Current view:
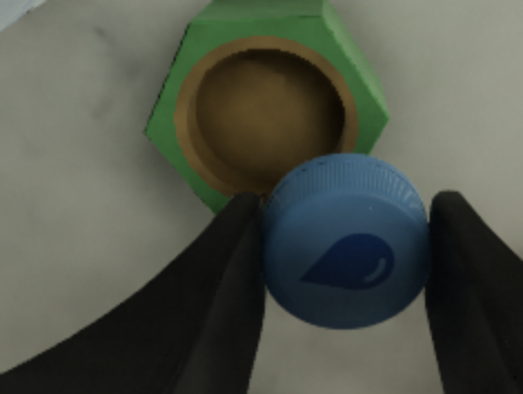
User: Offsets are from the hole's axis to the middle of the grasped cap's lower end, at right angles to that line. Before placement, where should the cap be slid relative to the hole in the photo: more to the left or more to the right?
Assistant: It should be slid more to the left.
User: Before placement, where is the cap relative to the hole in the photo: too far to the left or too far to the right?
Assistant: It's too far to the right.
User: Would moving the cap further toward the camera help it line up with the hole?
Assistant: Yes
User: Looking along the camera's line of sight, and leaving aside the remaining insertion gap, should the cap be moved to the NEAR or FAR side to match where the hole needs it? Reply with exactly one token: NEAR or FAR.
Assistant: NEAR
